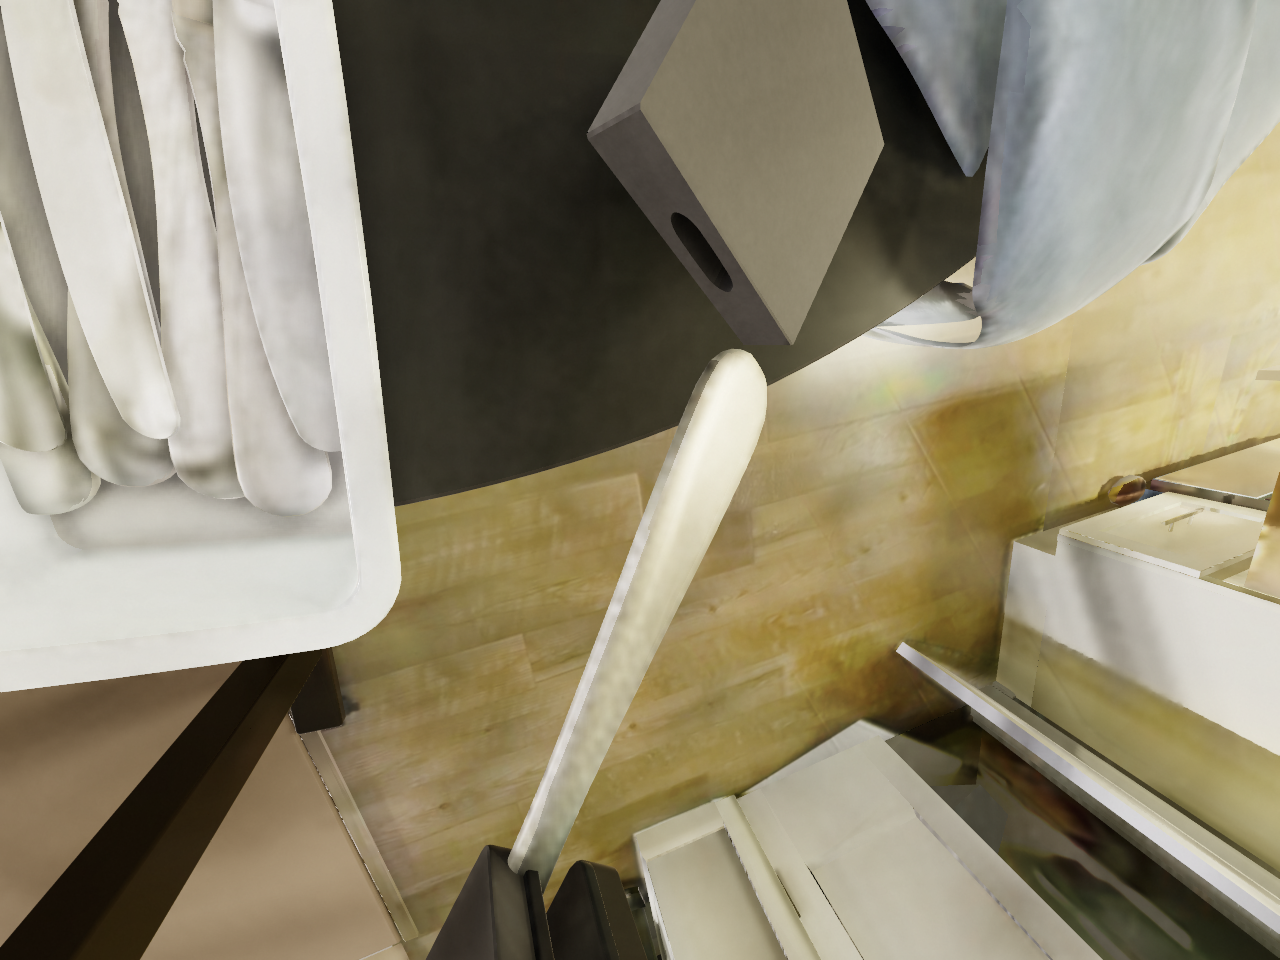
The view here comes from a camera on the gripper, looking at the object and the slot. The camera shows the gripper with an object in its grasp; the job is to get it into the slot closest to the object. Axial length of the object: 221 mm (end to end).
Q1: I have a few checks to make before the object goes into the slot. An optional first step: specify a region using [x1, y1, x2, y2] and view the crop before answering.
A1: [380, 180, 1060, 860]
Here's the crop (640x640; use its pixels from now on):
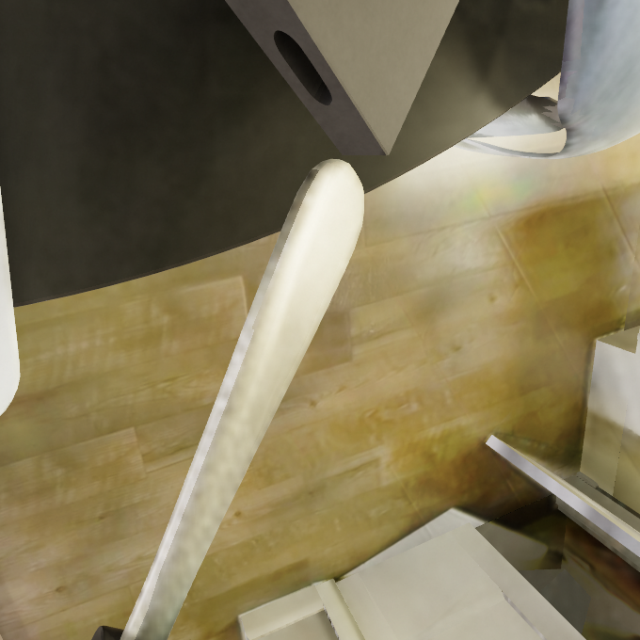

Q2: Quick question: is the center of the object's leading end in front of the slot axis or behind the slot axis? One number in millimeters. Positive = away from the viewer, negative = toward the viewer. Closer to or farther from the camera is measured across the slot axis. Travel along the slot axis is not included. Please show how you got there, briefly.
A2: Leading end at [351, 170], slot at [304, 71]
Gap along the axis ≈ 18.3 mm
Pushed straight in, it lands at [386, 93]
Its miss has a component of 15.2 px toward the viewer
Scale that way ≈ 3.08 px/mm
Offset = 15.2 / 3.08 = 4.9 mm
=> -4.9

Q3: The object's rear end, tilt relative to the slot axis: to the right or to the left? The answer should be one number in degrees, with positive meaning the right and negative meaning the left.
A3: 0

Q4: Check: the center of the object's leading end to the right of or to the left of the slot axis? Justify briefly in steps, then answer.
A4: Leading end at [351, 170], slot at [304, 71]
Gap along the axis ≈ 18.3 mm
Pushed straight in, it lands at [386, 93]
Its miss has a component of 83.8 px to the right
Scale that way ≈ 4.74 px/mm
Offset = 83.8 / 4.74 = 17.7 mm
=> Right

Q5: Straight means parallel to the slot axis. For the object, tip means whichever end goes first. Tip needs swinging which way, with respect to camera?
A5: Toward the camera.

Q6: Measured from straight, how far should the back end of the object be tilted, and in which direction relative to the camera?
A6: 6°, away from the camera

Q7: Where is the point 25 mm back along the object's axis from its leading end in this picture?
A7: [302, 280]

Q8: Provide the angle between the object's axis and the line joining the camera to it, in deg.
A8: 58°

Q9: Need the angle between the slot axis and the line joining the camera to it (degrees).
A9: 56°

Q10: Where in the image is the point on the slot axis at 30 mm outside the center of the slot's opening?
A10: [244, 191]

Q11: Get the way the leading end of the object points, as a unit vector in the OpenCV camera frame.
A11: [0.42, -0.88, 0.22]

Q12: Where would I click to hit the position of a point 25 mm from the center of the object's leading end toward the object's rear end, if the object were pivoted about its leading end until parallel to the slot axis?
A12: [299, 282]
